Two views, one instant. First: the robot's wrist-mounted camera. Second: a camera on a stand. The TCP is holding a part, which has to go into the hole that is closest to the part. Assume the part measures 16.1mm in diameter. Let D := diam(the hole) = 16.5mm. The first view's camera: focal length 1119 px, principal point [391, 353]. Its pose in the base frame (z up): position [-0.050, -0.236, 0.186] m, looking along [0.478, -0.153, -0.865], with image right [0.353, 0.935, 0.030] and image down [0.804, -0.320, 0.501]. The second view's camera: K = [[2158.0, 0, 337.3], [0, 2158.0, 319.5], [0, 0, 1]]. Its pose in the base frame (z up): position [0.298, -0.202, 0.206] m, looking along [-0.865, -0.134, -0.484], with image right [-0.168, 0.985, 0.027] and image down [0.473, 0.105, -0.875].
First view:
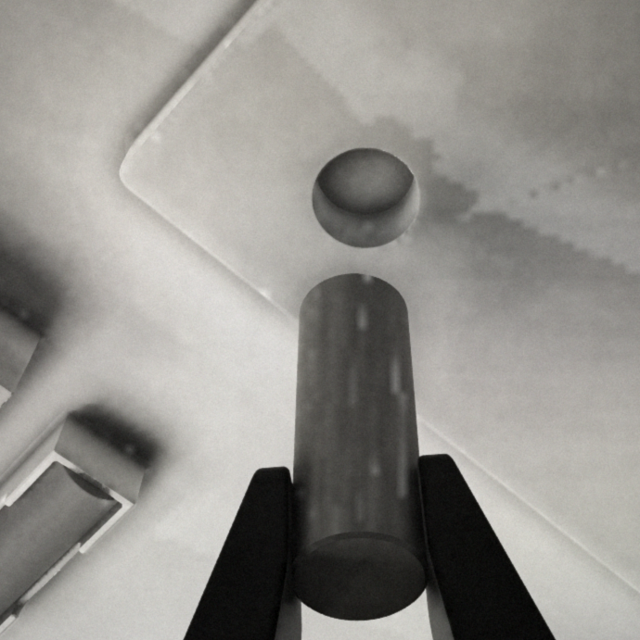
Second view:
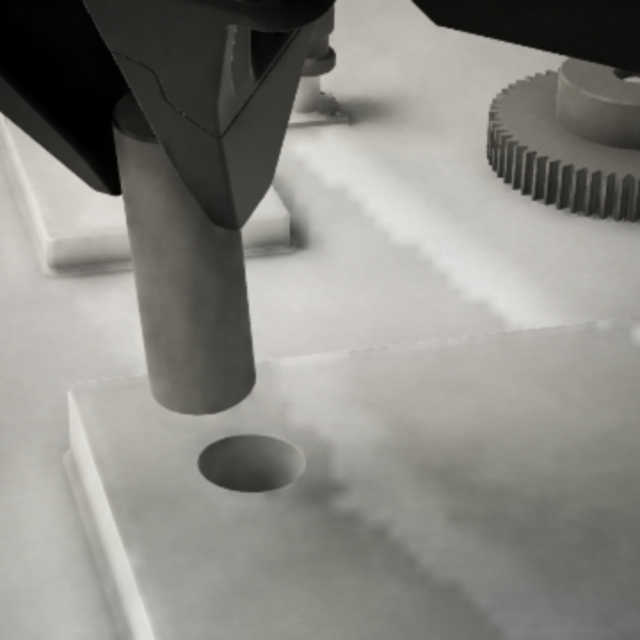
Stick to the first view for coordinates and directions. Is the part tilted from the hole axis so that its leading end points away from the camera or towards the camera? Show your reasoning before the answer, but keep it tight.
If it were straight, the part would be seen about 28° from end-on
It's seen about 38° from end-on
Its back end leans 38 - 28 = 10° away from the camera, so its leading end points towards the camera
Answer: towards

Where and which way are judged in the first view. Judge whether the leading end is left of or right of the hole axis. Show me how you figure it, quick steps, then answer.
Leading end at [353, 315], hole at [365, 199]
Gap along the axis ≈ 19.2 mm
Pushed straight in, it lands at [353, 260]
Its miss has a component of 13.3 px left
Scale that way ≈ 6.22 px/mm
Offset = 13.3 / 6.22 = 2.1 mm
Answer: left

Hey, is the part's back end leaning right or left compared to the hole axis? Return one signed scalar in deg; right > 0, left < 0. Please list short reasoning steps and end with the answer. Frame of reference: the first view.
Leading end at [353, 315]
30 mm back along its center line: [356, 460]
If it were straight, that would be at [353, 428]
The difference has a component of 2.2 px right
At about 7.91 px/mm, that's 2.2 / 7.91 = 0.3 mm
Its back end leans asin(0.3 / 30) = 1° that way, so its leading end points left
Answer: 1

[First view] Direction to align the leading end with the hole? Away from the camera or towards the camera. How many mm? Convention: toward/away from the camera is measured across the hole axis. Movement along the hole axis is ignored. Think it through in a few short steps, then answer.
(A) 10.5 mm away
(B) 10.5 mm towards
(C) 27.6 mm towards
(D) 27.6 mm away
The first view: leading end at [353, 315], hole at [365, 199]
The second view: leading end at [203, 383], hole at [251, 462]
Let g be the gap along the axis, d the offset away from the first view's camera, and s the offset to the right in the first view
s ≈ -2.1 mm
In the first view it looks 17.0 mm out along the axis: 0.38 g + 0.93 d + 0.01 s = 17.0
In the second view it looks 11.9 mm out along the axis: 0.84 g - 0.46 d - 0.29 s = 11.9
Solving: g = 19.2 mm, d = 10.5 mm
Answer: B
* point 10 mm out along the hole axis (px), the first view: [366, 224]
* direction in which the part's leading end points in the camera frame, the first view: [-0.04, -0.65, 0.76]
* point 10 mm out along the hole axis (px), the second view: [252, 408]
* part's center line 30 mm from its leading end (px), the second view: [183, 221]
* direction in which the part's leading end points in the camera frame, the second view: [0.06, 0.79, 0.62]
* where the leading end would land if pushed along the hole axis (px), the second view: [203, 489]

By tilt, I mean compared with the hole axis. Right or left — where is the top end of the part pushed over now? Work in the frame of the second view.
It is pushed over to the left.

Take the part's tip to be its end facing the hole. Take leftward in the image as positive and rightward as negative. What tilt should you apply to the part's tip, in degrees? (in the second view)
5°
